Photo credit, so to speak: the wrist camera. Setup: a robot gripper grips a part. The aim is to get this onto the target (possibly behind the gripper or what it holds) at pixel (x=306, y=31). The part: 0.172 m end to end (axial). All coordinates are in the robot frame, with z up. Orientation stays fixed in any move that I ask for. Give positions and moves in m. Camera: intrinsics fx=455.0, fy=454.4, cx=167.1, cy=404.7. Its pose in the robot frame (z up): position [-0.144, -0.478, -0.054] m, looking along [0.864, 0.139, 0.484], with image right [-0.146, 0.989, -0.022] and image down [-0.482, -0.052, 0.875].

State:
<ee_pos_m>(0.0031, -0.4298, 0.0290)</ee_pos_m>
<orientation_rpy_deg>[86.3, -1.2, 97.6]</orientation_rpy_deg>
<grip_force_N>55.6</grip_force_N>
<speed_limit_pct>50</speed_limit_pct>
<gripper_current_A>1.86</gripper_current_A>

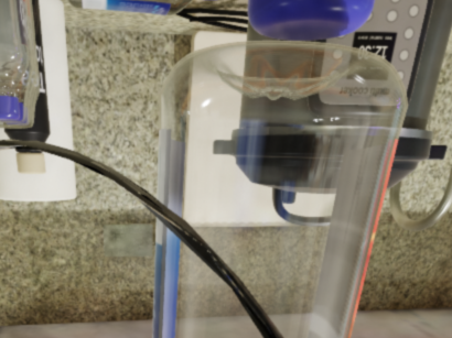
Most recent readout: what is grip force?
55.6 N
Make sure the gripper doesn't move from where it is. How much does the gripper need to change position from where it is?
(0.0000, 0.0000, 0.0000)
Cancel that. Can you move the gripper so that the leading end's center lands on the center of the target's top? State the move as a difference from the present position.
(-0.0026, 0.0051, -0.0064)
